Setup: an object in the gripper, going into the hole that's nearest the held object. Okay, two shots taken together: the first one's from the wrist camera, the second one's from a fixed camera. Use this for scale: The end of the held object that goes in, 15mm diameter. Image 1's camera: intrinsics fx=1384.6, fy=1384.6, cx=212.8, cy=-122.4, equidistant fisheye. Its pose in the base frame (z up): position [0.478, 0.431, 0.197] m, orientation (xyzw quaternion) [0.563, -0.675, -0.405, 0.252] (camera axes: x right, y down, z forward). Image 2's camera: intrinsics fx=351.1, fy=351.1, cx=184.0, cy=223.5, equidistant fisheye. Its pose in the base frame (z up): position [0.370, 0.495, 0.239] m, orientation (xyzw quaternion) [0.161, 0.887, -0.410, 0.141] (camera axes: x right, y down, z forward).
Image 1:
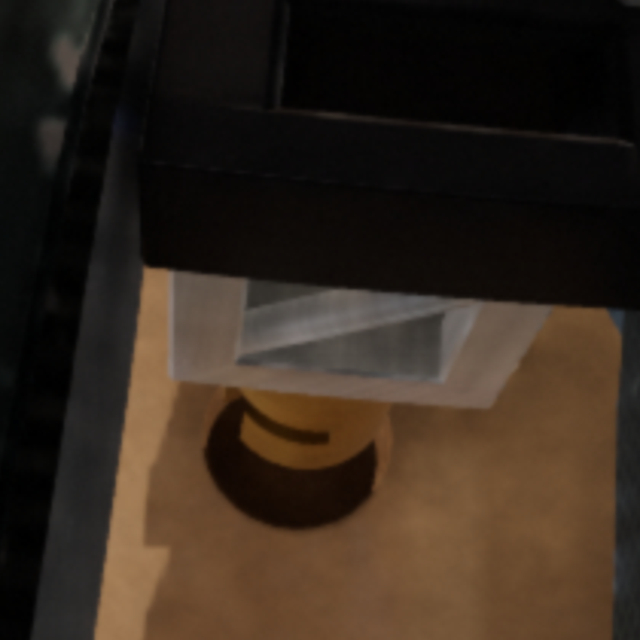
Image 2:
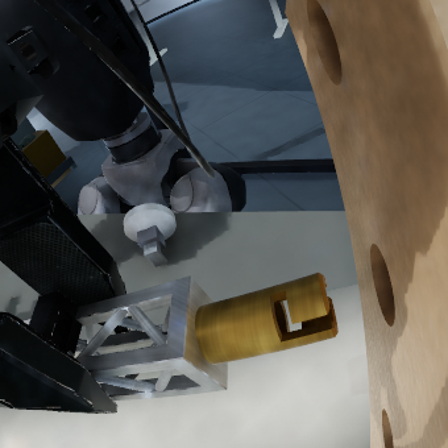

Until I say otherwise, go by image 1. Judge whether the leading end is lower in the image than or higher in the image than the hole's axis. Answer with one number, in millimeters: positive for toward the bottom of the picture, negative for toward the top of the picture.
-2.0
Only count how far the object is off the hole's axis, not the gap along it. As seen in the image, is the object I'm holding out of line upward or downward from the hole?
upward
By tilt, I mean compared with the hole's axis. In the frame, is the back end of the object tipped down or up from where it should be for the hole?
up
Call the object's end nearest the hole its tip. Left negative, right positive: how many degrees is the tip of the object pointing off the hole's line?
-2°
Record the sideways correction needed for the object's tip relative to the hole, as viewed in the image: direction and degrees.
Right, 2°
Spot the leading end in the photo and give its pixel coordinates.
(305, 393)
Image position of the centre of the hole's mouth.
(297, 437)
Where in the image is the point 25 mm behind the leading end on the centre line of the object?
(334, 282)
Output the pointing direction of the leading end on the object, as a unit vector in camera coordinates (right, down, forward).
[-0.03, 0.65, 0.76]
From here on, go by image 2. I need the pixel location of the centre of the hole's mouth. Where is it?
(382, 285)
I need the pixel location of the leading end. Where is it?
(330, 303)
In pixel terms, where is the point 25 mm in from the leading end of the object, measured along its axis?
(228, 330)
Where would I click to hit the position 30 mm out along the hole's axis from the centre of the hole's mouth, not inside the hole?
(250, 316)
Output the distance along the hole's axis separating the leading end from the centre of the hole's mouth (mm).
11.9
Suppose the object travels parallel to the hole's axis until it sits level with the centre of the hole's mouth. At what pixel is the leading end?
(381, 290)
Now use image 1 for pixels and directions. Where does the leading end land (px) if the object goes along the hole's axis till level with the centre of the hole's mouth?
(298, 417)
